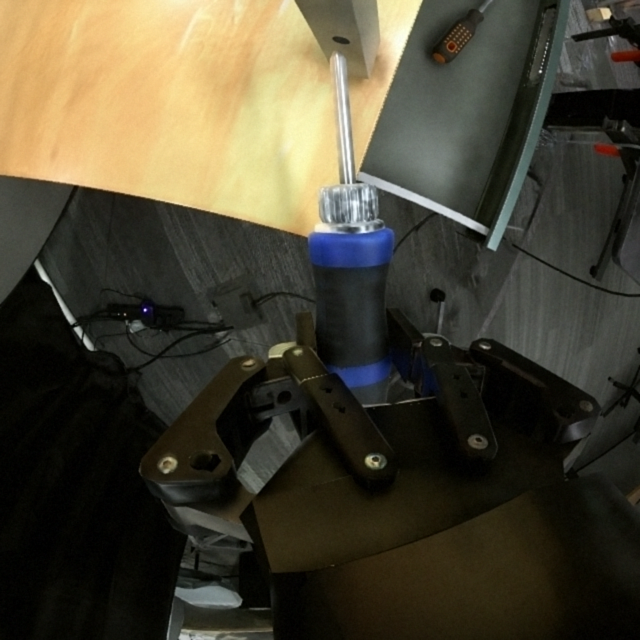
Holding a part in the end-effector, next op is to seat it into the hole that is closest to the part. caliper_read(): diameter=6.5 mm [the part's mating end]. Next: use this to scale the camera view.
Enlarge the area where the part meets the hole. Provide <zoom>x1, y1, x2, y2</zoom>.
<zoom>260, 20, 390, 150</zoom>
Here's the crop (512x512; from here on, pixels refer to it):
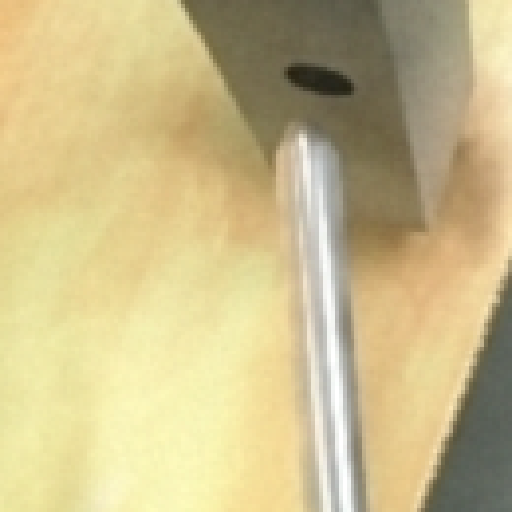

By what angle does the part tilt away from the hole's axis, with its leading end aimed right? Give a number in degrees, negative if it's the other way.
-19

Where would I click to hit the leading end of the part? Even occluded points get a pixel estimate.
(303, 124)

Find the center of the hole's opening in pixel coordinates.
(319, 80)

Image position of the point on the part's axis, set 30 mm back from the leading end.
(324, 388)

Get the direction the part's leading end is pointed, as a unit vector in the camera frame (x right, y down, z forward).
[-0.07, -0.91, -0.42]

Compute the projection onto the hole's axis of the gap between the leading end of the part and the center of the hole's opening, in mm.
7.0 mm

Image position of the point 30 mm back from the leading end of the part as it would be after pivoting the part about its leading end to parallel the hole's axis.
(225, 379)

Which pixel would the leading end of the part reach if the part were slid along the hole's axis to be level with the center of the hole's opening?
(320, 69)

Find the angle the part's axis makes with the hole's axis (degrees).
19 degrees
